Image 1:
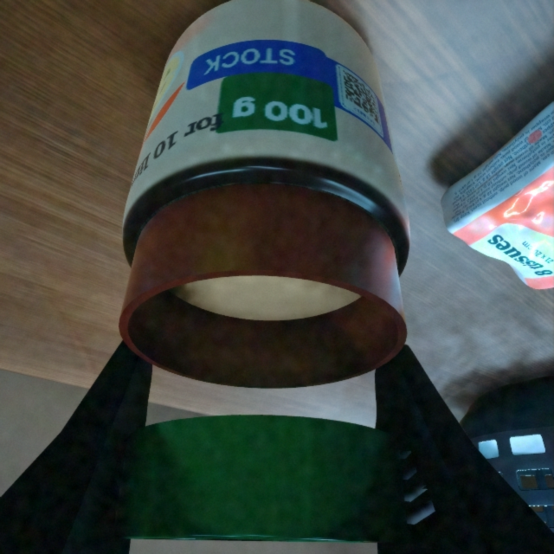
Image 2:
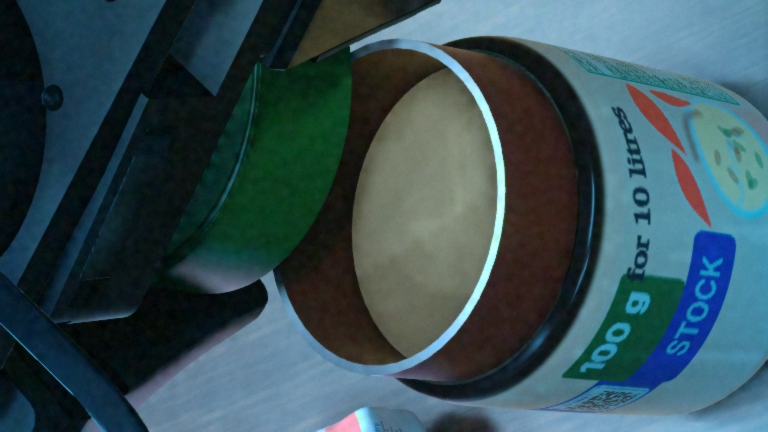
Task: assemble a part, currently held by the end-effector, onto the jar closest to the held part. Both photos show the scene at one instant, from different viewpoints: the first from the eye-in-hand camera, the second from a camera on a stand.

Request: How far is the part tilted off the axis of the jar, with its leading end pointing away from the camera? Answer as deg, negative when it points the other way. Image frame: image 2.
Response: 0
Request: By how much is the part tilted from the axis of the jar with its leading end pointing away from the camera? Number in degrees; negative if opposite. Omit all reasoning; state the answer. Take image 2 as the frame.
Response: 0
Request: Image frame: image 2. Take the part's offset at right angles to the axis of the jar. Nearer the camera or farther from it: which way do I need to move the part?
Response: Nearer the camera.
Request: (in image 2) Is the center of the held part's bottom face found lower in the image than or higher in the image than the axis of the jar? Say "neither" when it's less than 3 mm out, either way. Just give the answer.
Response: higher
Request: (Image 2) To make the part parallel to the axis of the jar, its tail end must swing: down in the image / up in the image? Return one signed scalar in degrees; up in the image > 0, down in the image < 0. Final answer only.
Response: 0
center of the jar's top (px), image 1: (263, 345)
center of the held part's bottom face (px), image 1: (263, 447)
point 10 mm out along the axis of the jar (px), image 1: (262, 391)
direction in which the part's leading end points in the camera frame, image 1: [0.01, -0.85, 0.52]
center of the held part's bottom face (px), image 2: (222, 105)
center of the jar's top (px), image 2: (381, 206)
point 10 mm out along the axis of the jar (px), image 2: (339, 200)
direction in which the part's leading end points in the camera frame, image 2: [0.72, 0.10, 0.69]
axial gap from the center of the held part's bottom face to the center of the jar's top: 14.6 mm
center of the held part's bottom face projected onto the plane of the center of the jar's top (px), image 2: (283, 115)
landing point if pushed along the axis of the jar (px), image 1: (265, 391)
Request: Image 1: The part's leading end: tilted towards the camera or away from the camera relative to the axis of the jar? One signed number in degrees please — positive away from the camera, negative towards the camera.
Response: 0
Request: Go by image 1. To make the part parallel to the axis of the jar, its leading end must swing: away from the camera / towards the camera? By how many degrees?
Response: 0°
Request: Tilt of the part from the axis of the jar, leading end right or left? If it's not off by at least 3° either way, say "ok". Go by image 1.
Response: ok
